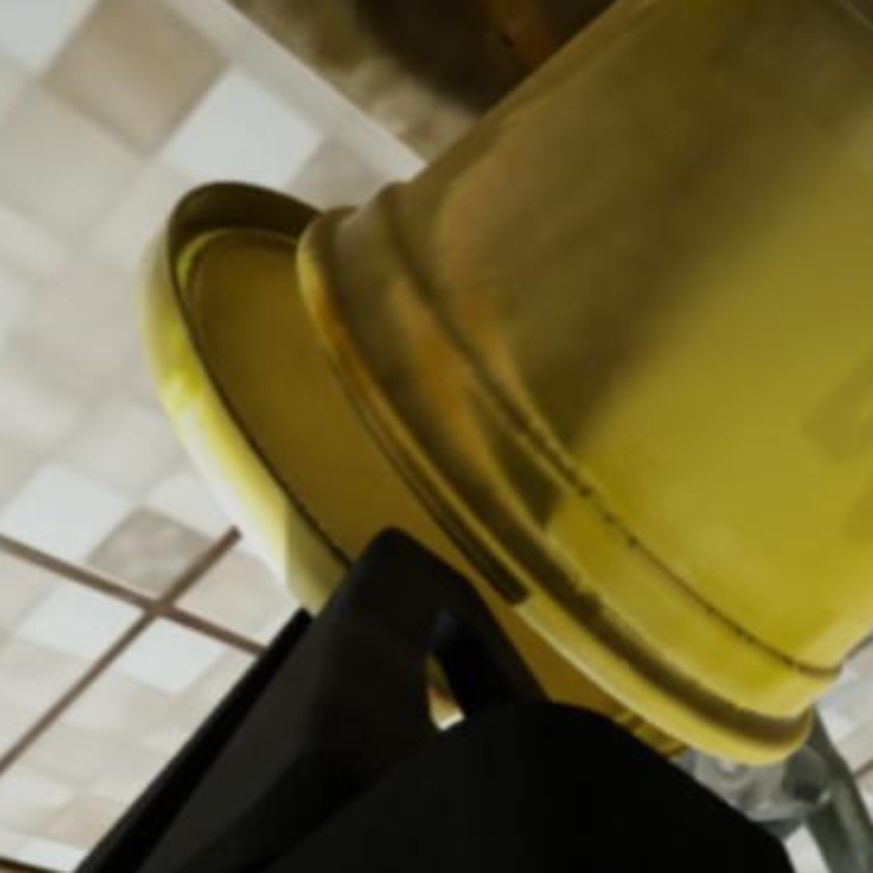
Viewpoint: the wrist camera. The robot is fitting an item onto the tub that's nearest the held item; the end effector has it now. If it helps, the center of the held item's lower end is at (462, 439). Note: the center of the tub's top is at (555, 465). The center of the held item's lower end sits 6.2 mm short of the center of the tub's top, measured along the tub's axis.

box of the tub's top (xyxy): [294, 223, 791, 767]
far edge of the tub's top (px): (604, 408)
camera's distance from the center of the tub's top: 19.1 cm
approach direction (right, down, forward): [0.67, -0.65, -0.35]
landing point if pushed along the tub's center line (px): (488, 414)
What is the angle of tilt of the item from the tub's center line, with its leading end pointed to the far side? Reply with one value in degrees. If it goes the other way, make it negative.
0
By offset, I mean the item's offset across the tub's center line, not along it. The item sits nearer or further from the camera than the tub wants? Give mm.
Nearer, 8 mm.
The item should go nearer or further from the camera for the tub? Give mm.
Further, 8 mm.
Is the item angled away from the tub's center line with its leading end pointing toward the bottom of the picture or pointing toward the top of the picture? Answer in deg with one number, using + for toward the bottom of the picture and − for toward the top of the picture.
1
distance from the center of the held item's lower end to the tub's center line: 16 mm
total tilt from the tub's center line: 1°
